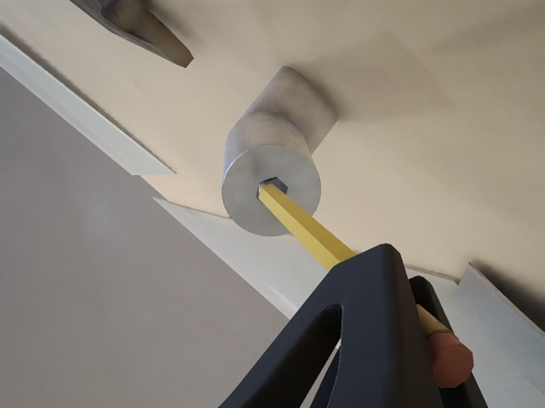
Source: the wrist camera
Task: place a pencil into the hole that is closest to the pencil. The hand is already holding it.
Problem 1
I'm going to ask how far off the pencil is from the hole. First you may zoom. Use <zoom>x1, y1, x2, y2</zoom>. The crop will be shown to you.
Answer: <zoom>200, 140, 300, 240</zoom>
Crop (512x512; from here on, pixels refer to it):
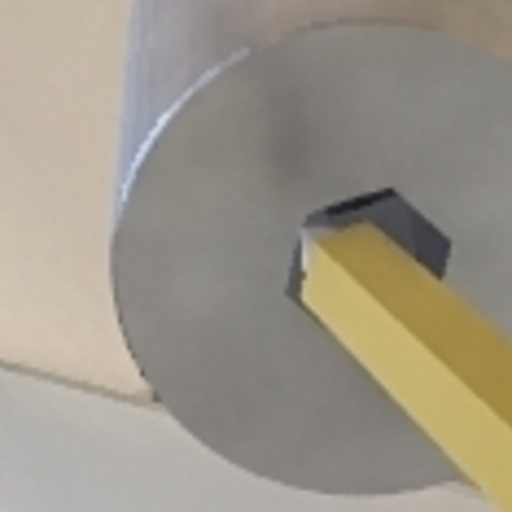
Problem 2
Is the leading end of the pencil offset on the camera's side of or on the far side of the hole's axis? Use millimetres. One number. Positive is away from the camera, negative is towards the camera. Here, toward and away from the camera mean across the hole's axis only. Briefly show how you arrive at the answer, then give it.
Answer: Leading end at (306, 231), hole at (368, 267)
Gap along the axis ≈ 2.8 mm
Pushed straight in, it lands at (304, 218)
Its miss has a component of 57.8 px towards the camera
Scale that way ≈ 12.9 px/mm
Offset = 57.8 / 12.9 = 4.5 mm
Final answer: -4.5
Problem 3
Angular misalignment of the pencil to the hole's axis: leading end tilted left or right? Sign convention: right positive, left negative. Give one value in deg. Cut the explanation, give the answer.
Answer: -11
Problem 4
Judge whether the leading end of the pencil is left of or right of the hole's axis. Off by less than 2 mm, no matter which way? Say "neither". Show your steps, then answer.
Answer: Leading end at (306, 231), hole at (368, 267)
Gap along the axis ≈ 2.8 mm
Pushed straight in, it lands at (304, 218)
Its miss has a component of 56.4 px left
Scale that way ≈ 13.79 px/mm
Offset = 56.4 / 13.79 = 4.1 mm
Final answer: left
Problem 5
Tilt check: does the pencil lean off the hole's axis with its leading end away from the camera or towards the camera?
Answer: away
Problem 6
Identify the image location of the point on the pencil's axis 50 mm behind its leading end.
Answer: (489, 404)
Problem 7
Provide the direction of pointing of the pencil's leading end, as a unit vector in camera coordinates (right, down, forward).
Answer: [-0.22, -0.22, 0.95]
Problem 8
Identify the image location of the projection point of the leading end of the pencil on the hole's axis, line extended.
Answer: (370, 282)
